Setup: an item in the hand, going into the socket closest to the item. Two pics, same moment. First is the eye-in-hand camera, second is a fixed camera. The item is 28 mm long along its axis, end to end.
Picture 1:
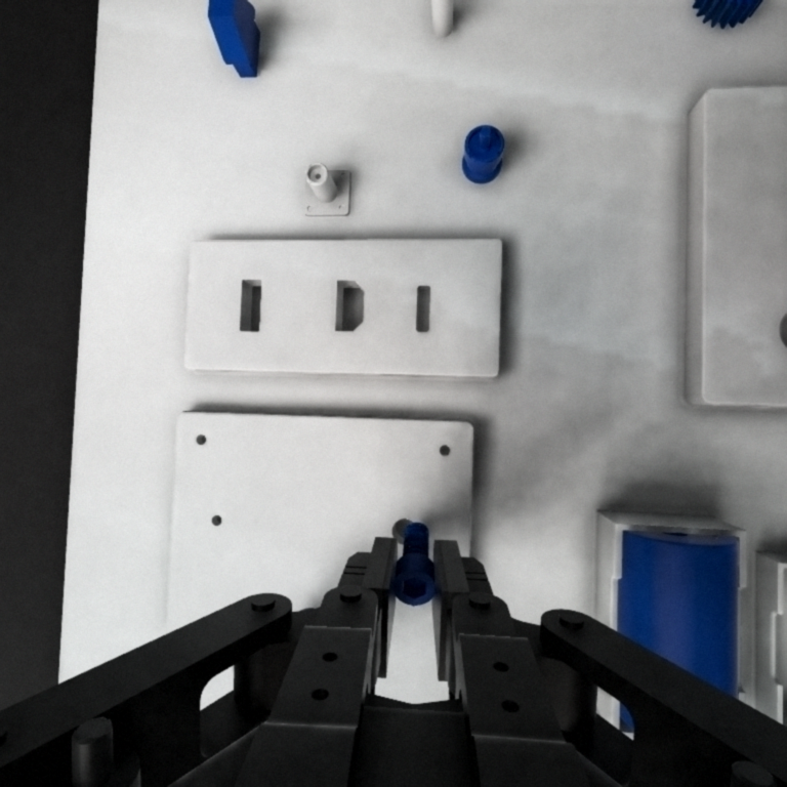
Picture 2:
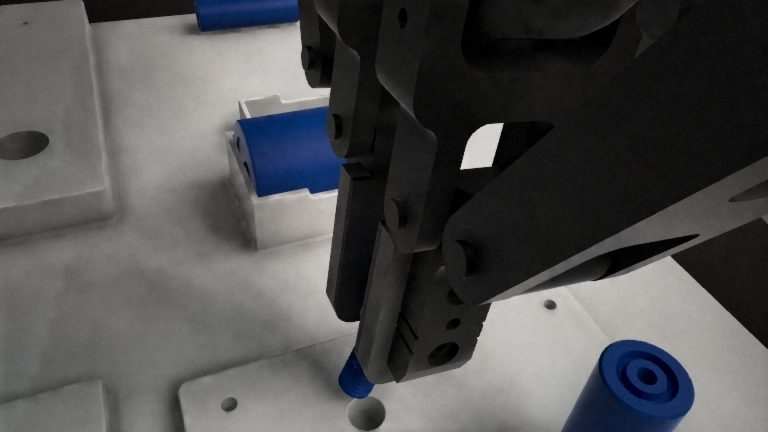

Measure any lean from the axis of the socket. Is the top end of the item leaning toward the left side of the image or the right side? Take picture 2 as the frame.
Right side

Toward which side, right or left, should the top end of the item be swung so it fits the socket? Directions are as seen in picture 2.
left

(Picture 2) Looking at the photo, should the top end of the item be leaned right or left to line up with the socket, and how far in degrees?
Left, 18°

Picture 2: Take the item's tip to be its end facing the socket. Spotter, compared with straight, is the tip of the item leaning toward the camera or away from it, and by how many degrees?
Toward the camera, 12°

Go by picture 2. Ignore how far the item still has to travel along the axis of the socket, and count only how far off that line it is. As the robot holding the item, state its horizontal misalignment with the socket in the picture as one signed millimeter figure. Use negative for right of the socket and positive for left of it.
+3.3 mm

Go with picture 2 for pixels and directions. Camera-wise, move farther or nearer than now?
Nearer

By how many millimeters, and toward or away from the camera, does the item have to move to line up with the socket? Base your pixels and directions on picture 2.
3.4 mm toward the camera.
